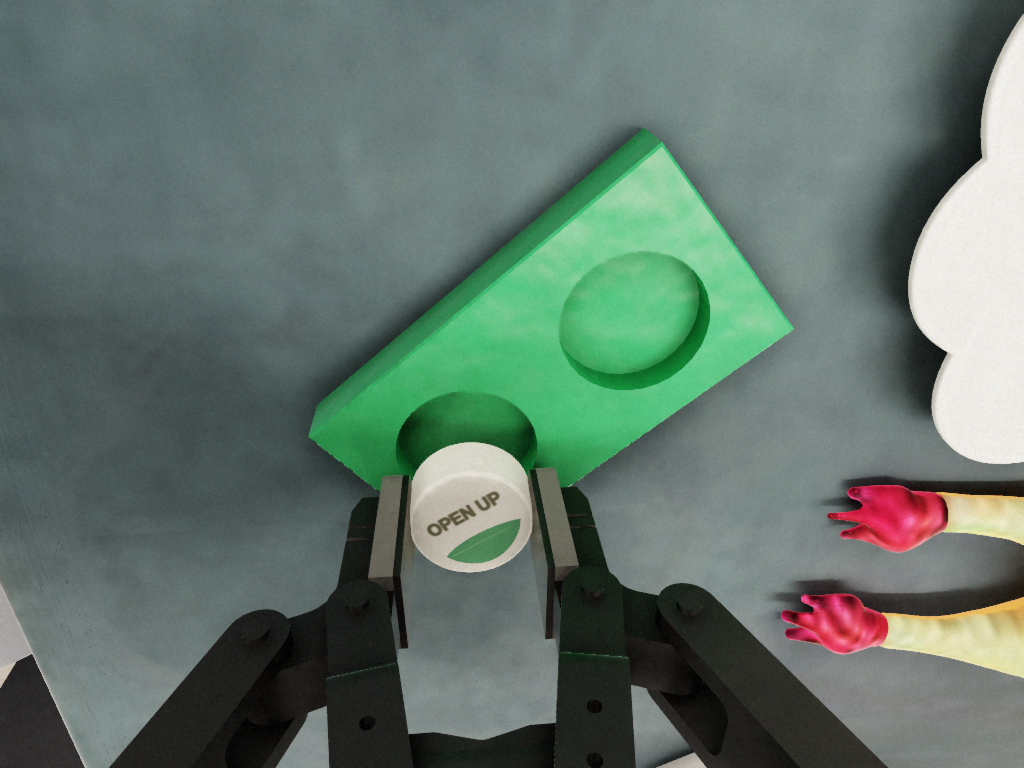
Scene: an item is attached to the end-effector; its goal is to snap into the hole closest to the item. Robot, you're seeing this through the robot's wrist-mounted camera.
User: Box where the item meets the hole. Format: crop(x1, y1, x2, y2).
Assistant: crop(360, 330, 700, 670)
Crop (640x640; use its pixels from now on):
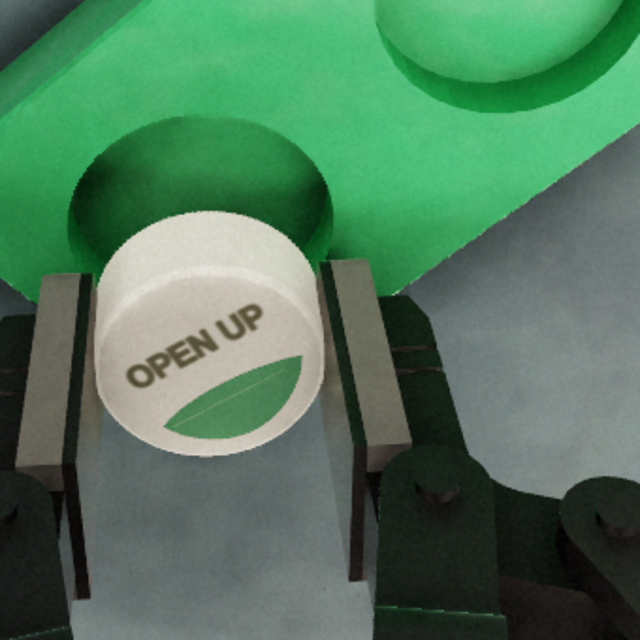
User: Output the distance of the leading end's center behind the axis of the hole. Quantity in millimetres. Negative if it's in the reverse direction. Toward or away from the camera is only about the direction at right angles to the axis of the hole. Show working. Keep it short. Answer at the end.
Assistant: Leading end at (207, 306), hole at (201, 228)
Gap along the axis ≈ 3.1 mm
Pushed straight in, it lands at (207, 292)
Its miss has a component of 64.4 px away from the viewer
Scale that way ≈ 5.69 px/mm
Offset = 64.4 / 5.69 = 11.3 mm
Final answer: 11.3
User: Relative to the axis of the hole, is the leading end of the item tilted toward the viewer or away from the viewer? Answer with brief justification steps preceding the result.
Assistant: If it were straight, the item would be seen about 39° from end-on
It's seen about 35° from end-on
Its back end leans 39 - 35 = 4° toward the viewer, so its leading end points away from the viewer
Final answer: Away
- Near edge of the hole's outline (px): (195, 114)
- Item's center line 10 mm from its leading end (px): (209, 350)
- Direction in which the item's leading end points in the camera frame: [-0.08, -0.44, 0.89]
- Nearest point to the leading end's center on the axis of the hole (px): (202, 242)
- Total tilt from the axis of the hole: 4°
